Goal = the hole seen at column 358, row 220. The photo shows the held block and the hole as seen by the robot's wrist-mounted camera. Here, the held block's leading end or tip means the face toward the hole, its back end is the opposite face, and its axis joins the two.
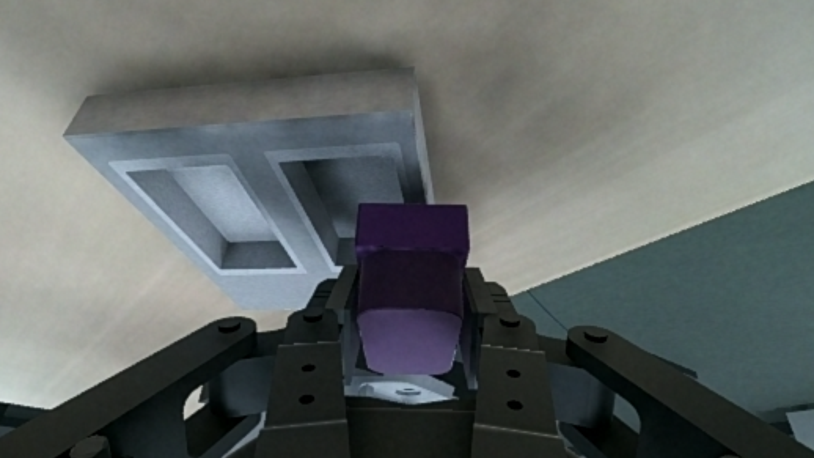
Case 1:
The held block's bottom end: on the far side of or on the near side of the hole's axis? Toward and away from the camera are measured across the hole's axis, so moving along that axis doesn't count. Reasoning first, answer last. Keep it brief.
Leading end at (411,255), hole at (358,220)
Gap along the axis ≈ 8.1 mm
Pushed straight in, it lands at (412,234)
Its miss has a component of 10.0 px to the far side
Scale that way ≈ 1.54 px/mm
Offset = 10.0 / 1.54 = 6.5 mm
Final answer: Far side
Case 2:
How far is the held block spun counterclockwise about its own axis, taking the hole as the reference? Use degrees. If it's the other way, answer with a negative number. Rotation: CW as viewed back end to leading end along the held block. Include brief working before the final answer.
Across its leading end, its midline runs from (365,253) to (457,256)
Matched to the hole, that would run from (366,257) to (457,253)
So it's rolled about 8° clockwise
Final answer: -8
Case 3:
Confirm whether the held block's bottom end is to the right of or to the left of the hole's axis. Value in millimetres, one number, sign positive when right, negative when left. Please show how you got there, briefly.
Leading end at (411,255), hole at (358,220)
Gap along the axis ≈ 8.1 mm
Pushed straight in, it lands at (412,234)
Its miss has a component of 54.5 px right
Scale that way ≈ 2.89 px/mm
Offset = 54.5 / 2.89 = 18.9 mm
Final answer: 18.9
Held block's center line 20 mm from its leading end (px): (410,310)
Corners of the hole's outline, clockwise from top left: (277,161), (392,154), (418,264), (334,267)
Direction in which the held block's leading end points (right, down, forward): [0.03, -0.82, 0.57]
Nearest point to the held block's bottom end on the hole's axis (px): (356,241)
